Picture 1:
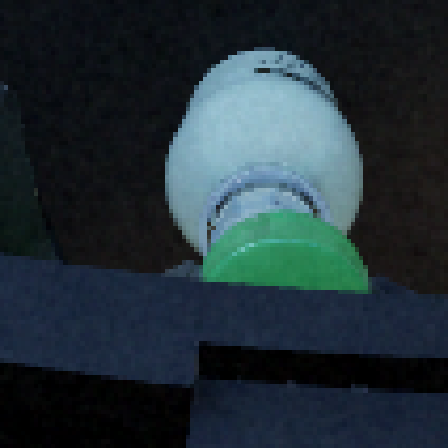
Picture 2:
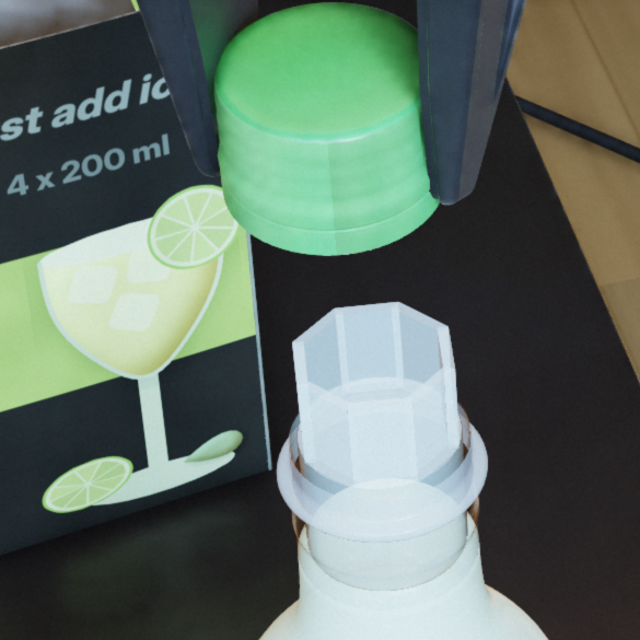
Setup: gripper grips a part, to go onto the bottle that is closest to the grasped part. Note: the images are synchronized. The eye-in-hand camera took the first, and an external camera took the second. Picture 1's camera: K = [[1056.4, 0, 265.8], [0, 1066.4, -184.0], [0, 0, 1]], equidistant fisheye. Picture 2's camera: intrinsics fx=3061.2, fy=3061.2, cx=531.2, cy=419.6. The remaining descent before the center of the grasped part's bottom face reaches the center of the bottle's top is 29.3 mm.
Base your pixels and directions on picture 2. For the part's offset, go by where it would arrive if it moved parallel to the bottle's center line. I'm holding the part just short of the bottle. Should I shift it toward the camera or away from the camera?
I should shift it away from the camera.
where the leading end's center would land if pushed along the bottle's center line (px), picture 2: x=352, y=372
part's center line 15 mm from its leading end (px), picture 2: x=326, y=78
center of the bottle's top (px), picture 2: x=373, y=355
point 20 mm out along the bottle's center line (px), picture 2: x=362, y=226
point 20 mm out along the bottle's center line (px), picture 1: x=268, y=294
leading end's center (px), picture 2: x=334, y=181
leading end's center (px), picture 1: x=282, y=292
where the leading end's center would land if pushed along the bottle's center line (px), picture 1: x=278, y=241

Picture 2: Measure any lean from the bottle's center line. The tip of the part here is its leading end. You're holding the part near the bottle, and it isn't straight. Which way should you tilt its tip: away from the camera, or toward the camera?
toward

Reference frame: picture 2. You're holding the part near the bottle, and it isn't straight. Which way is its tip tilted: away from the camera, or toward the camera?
away
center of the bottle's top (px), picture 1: x=266, y=259

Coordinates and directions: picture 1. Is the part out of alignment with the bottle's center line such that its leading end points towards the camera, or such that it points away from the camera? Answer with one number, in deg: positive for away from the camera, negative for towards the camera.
2.8
